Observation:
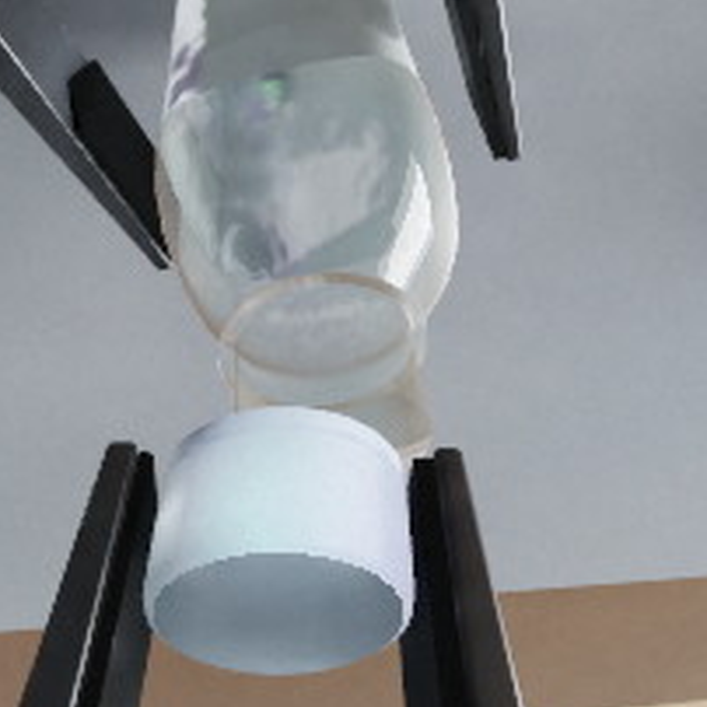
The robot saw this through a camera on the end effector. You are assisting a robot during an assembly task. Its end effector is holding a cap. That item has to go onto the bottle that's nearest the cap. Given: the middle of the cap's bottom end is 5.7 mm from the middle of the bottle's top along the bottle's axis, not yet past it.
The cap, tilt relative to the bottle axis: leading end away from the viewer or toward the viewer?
Away
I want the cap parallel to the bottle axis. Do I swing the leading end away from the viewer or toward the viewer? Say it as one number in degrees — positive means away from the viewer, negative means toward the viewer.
-4
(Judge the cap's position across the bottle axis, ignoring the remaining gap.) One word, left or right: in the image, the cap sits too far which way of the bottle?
left
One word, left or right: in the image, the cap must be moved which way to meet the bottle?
right
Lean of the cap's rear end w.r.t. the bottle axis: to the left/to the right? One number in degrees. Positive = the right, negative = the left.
-5
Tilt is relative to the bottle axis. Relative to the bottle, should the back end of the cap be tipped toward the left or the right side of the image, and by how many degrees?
Toward the right side, 5 degrees
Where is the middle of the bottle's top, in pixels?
(335, 446)
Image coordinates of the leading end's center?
(286, 482)
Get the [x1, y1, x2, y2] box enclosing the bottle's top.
[235, 387, 432, 497]
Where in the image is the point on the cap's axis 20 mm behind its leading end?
(279, 615)
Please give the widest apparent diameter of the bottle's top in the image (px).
199 px
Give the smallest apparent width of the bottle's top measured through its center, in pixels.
108 px
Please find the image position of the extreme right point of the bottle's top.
(433, 435)
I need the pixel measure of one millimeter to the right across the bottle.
6.0
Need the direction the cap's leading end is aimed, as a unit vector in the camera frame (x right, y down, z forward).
[-0.02, -0.57, 0.82]
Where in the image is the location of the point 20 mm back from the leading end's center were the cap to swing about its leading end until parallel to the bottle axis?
(293, 618)
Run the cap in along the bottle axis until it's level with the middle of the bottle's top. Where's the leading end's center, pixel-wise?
(284, 449)
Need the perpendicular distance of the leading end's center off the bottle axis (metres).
0.0084 m
